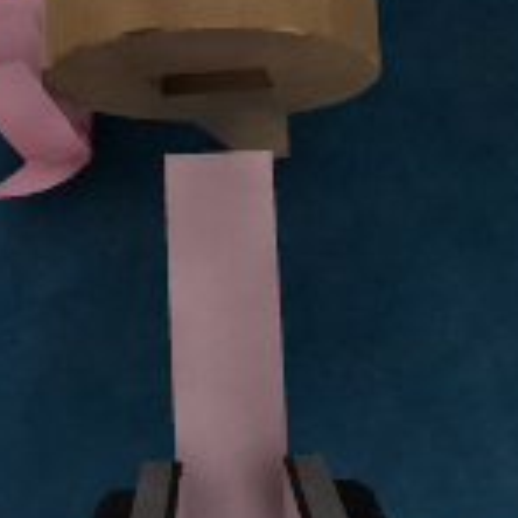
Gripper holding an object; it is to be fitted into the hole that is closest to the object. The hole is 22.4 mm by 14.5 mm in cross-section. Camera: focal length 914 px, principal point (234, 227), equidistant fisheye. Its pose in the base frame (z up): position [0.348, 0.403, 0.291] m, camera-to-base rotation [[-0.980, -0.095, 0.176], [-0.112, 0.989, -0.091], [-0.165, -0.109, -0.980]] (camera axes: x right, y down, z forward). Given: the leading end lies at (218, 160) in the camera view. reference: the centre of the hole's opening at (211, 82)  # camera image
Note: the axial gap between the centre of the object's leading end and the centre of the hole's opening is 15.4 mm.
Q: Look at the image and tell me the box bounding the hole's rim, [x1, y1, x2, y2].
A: [143, 67, 275, 96]
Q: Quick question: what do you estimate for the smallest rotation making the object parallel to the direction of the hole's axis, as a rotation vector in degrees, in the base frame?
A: [-4, -1, -2]
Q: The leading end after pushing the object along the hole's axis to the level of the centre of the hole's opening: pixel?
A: (216, 79)
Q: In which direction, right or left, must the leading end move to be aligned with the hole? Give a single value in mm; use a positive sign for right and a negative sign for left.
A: -1.0
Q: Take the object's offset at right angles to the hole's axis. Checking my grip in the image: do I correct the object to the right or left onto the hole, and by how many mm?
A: Left, 1.0 mm
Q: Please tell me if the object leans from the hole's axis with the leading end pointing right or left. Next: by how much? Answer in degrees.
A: 1° left
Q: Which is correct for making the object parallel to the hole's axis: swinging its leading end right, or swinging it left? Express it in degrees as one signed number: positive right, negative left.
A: +1
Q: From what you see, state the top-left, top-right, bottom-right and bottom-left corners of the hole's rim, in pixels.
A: (143, 76), (265, 67), (275, 88), (162, 96)
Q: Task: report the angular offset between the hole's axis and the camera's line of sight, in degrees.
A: 74
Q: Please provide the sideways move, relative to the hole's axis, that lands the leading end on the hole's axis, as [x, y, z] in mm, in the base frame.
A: [1.4, 0.2, -1.8]
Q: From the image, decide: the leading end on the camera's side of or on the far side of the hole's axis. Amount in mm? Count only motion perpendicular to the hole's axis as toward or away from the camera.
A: Hard to tell from this view: probably between 8.0 mm to the camera's side and 3.0 mm to the far side. I'd look again from closer, or from another side.
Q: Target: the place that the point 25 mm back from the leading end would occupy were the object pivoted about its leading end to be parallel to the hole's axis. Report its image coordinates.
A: (222, 298)
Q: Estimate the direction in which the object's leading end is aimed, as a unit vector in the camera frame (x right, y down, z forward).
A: [-0.05, -0.98, 0.19]
